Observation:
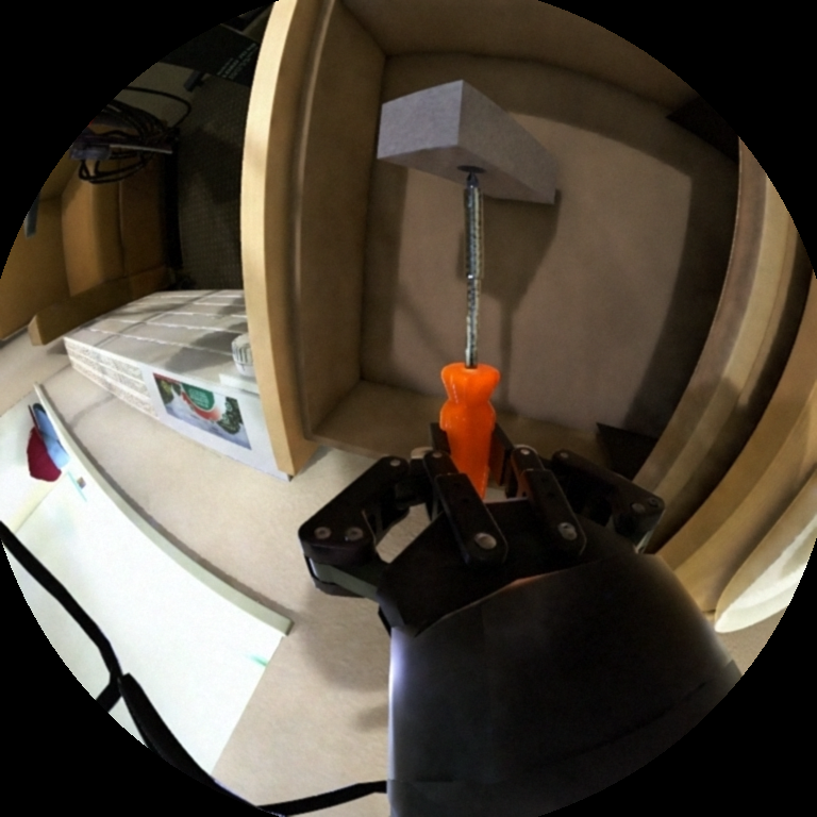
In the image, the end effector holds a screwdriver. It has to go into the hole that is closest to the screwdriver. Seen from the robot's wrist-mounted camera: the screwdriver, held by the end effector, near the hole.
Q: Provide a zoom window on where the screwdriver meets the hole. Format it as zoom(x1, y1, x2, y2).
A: zoom(430, 150, 540, 260)
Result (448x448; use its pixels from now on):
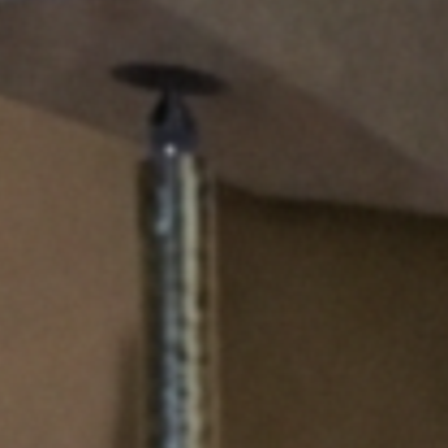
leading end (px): (170, 87)
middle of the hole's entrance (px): (169, 79)
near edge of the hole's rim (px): (170, 65)
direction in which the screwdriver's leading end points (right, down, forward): [-0.01, -0.93, -0.37]

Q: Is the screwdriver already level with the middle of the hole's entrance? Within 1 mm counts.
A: yes
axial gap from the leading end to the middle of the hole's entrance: 0 mm
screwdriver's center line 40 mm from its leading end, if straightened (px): (138, 383)
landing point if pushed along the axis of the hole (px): (170, 85)

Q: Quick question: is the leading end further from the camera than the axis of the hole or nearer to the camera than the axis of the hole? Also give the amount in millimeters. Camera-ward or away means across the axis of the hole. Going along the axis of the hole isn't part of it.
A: Hard to tell from this view: somewhere between 3 mm nearer and 7 mm further. A closer look or another angle would help.

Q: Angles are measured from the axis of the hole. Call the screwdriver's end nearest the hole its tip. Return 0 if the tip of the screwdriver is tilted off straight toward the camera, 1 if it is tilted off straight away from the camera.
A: 1

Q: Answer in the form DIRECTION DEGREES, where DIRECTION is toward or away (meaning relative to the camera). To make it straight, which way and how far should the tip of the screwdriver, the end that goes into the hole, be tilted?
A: toward 10

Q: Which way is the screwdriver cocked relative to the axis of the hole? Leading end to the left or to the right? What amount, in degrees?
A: left, 7°

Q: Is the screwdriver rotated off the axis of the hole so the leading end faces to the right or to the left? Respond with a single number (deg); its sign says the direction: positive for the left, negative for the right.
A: 7
